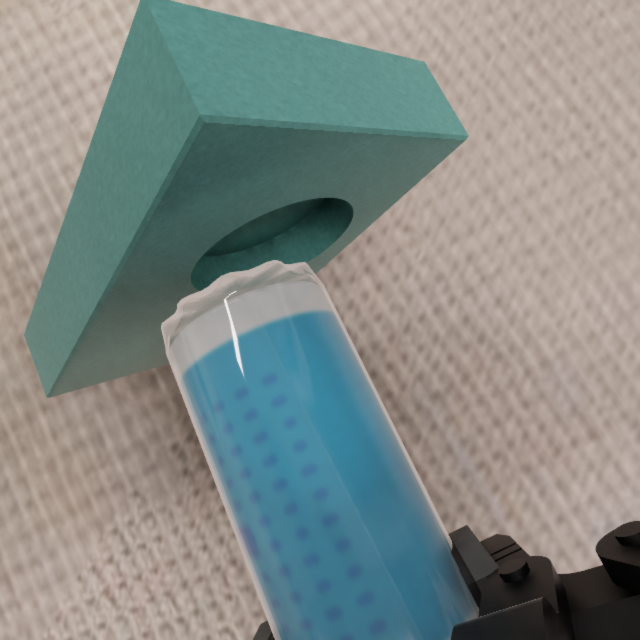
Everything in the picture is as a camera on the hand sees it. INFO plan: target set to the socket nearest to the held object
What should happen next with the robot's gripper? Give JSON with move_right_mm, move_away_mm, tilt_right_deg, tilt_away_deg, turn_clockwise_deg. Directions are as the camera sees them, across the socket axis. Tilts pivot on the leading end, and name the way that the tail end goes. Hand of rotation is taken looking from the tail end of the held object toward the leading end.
{"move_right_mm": 14.7, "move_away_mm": -4.9, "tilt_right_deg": 1, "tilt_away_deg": 5, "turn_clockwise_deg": 0}

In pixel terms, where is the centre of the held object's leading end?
[239, 301]

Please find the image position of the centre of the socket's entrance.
[274, 250]

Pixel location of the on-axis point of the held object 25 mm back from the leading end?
[275, 383]

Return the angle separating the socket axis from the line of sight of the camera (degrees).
69.8

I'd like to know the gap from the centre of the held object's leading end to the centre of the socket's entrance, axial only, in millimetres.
7.5

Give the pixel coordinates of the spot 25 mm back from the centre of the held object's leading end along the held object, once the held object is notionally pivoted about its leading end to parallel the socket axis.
[276, 384]

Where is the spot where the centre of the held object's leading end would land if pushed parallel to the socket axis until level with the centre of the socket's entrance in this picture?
[228, 277]
